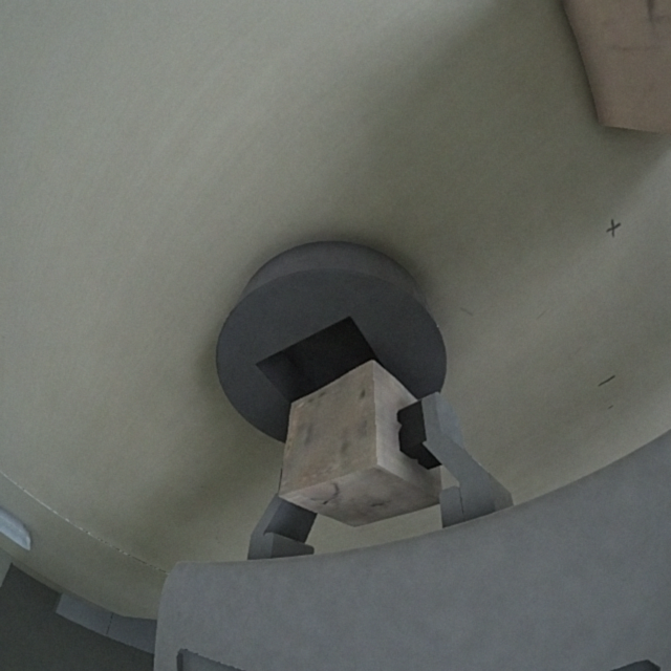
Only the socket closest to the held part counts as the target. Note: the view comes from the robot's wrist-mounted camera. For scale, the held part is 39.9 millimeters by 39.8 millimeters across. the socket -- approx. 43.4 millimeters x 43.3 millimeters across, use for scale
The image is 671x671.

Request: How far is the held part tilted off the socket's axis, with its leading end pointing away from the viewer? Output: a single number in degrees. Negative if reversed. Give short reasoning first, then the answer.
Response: If it were straight, the held part would be seen about 45° from end-on
It's seen about 53° from end-on
Its tail end leans 53 - 45 = 8° away from the viewer, so its leading end points toward the viewer
Answer: -8

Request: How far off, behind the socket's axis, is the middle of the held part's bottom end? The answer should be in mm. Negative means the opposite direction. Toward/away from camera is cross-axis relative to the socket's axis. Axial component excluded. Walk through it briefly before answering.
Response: Leading end at [362, 407], socket at [330, 380]
Gap along the axis ≈ 8.1 mm
Pushed straight in, it lands at [362, 394]
Its miss has a component of 13.6 px away from the viewer
Scale that way ≈ 1.85 px/mm
Offset = 13.6 / 1.85 = 7.4 mm
Answer: +7.4

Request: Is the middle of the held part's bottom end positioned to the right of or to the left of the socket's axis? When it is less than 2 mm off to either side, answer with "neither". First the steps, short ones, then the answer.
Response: Leading end at [362, 407], socket at [330, 380]
Gap along the axis ≈ 8.1 mm
Pushed straight in, it lands at [362, 394]
Its miss has a component of 32.2 px to the right
Scale that way ≈ 2.47 px/mm
Offset = 32.2 / 2.47 = 13.0 mm
Answer: right

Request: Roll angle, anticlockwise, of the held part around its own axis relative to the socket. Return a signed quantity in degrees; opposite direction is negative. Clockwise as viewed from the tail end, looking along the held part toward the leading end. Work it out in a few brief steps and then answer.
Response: Across its leading end, its midline runs from [325, 425] to [405, 386]
Matched to the socket, that would run from [320, 421] to [409, 391]
So it's rolled about 10° anticlockwise
Answer: +10
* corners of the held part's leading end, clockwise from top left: [291, 402], [372, 357], [431, 411], [355, 444]
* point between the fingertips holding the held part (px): [363, 433]
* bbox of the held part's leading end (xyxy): [291, 357, 431, 444]
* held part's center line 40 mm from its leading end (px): [363, 502]
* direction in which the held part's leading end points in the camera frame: [0.04, -0.66, 0.75]
